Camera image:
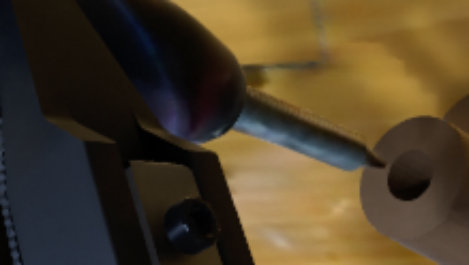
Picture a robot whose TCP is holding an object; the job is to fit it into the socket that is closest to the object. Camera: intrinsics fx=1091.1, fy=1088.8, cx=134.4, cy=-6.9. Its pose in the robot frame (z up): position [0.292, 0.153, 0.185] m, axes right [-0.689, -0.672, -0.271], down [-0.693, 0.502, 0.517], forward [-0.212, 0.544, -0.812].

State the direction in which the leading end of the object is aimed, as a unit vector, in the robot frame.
[-0.88, -0.04, -0.48]
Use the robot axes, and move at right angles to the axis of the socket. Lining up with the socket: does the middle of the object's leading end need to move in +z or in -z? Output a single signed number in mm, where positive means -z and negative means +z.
-2.4
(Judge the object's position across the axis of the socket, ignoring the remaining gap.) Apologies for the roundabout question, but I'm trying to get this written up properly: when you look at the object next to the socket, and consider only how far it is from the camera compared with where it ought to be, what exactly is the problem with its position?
It's too far from the camera
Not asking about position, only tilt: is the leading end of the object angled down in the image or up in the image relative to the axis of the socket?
up
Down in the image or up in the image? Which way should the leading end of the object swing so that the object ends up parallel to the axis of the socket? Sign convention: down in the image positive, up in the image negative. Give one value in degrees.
+6
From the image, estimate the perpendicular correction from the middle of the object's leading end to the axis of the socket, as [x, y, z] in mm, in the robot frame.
[-0.9, -3.0, 2.4]
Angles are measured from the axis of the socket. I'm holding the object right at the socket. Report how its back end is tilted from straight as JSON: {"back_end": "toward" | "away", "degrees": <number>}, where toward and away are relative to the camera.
{"back_end": "toward", "degrees": 5}
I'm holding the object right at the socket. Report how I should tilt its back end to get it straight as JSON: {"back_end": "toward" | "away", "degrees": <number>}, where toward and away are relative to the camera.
{"back_end": "away", "degrees": 5}
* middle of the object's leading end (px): [385, 165]
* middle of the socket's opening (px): [410, 175]
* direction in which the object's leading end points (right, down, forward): [0.76, 0.34, 0.55]
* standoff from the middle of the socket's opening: 2.2 mm
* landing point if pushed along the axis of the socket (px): [393, 169]
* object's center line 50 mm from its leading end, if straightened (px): [165, 39]
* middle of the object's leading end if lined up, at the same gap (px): [401, 170]
